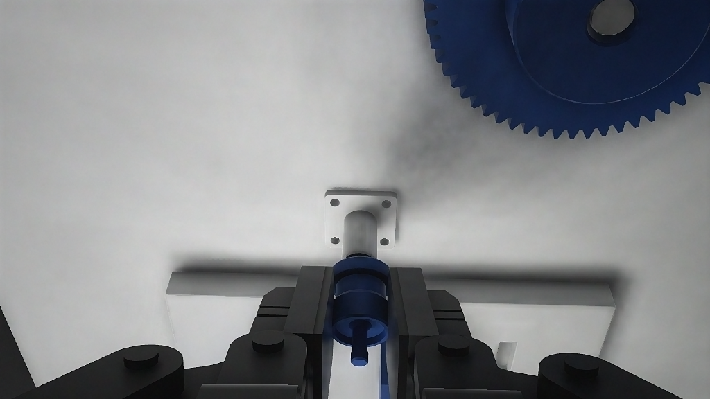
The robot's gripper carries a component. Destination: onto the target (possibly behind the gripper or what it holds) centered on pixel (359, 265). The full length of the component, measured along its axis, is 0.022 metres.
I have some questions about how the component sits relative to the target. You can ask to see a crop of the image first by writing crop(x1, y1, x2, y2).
crop(250, 199, 450, 399)
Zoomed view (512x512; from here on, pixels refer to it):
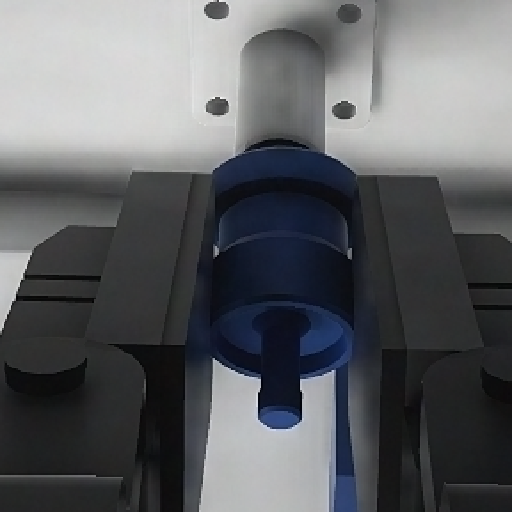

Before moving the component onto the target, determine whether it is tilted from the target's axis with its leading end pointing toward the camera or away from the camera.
toward

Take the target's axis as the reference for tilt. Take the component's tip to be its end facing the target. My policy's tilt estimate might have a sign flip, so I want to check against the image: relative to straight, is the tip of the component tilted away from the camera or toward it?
The tip is tilted toward the camera.

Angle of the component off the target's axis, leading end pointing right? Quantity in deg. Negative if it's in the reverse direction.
-1

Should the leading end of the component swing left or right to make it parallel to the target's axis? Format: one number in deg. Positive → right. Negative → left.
1

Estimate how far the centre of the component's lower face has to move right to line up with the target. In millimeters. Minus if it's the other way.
0

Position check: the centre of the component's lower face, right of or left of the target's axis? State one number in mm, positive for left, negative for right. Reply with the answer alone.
0

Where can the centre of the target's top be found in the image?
(279, 169)

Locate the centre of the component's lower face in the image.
(283, 193)

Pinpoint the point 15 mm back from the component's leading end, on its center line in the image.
(281, 339)

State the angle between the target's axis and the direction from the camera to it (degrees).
45°

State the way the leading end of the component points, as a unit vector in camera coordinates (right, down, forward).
[0.02, -0.75, 0.66]

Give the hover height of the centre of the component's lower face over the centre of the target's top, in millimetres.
3 mm

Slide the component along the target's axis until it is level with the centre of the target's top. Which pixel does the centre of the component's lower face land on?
(284, 169)
